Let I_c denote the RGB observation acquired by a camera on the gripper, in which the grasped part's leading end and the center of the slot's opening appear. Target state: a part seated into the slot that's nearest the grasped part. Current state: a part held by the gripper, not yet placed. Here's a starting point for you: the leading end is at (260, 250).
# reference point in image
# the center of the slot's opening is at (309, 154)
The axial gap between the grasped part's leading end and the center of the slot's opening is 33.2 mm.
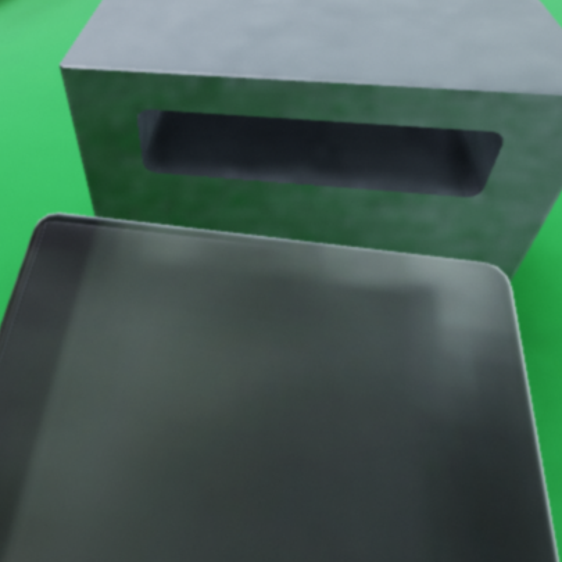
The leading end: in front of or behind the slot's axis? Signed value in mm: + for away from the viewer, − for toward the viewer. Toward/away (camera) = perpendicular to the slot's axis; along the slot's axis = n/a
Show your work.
Leading end at (260, 250), slot at (309, 154)
Gap along the axis ≈ 33.2 mm
Pushed straight in, it lands at (269, 134)
Its miss has a component of 18.2 px toward the viewer
Scale that way ≈ 3.31 px/mm
Offset = 18.2 / 3.31 = 5.5 mm
Answer: -5.5

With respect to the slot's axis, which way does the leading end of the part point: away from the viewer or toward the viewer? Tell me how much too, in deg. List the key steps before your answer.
If it were straight, the part would be seen about 52° from end-on
It's seen about 69° from end-on
Its back end leans 69 - 52 = 17° away from the viewer, so its leading end points toward the viewer
Answer: 17 degrees toward

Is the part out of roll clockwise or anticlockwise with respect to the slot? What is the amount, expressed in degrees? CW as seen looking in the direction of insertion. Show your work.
Across its leading end, its midline runs from (56, 225) to (485, 277)
Matched to the slot, that would run from (57, 227) to (487, 275)
So it's rolled about 1° clockwise
Answer: 1 degree clockwise

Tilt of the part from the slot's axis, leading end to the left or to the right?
right

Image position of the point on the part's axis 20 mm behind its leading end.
(249, 369)

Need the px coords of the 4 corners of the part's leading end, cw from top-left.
(42, 206), (506, 259), (466, 292), (68, 243)

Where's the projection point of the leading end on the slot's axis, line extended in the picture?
(311, 272)

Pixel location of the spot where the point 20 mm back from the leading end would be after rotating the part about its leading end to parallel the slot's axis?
(252, 356)
